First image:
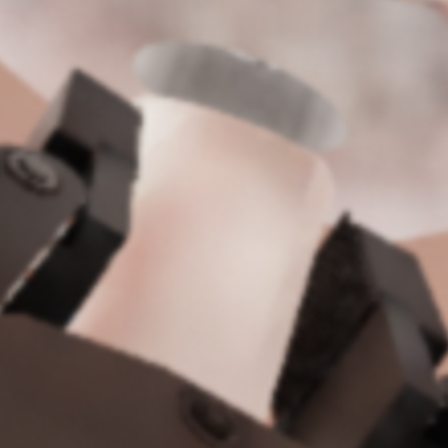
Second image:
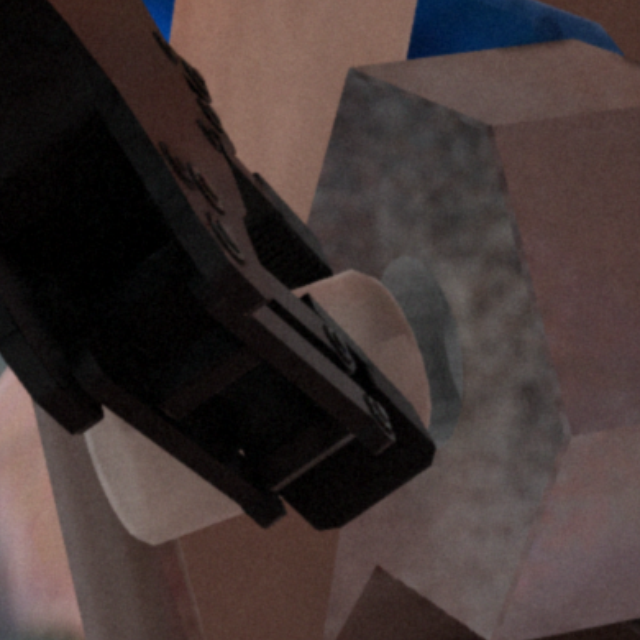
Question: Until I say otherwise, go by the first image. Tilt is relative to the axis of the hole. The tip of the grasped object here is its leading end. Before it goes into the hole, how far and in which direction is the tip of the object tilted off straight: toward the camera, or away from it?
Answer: 11° toward the camera
